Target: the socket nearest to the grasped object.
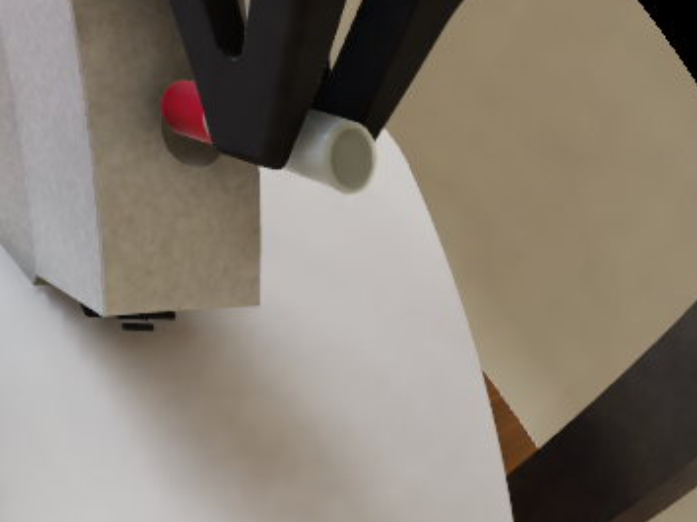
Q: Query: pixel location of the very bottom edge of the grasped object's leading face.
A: x=180, y=133
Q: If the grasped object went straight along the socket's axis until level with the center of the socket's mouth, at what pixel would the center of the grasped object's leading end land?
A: x=178, y=106
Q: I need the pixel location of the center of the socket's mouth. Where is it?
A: x=194, y=130
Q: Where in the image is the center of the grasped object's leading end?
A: x=181, y=106
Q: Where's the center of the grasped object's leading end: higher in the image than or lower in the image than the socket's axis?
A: higher
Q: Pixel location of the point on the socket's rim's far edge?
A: x=226, y=134
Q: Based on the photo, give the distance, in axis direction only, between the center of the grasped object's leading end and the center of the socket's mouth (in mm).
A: 0.9 mm
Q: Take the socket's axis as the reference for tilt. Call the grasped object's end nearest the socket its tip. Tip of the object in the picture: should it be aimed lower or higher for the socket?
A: lower
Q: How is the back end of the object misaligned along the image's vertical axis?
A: Tilted down
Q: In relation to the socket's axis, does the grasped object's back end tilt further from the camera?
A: yes
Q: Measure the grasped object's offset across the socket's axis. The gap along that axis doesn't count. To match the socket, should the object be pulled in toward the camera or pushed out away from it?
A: Pushed out
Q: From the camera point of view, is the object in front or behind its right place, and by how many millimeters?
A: In front, 3.2 mm
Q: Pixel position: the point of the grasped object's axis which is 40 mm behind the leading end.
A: x=333, y=151
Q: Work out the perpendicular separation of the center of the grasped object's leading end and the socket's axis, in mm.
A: 5.3 mm
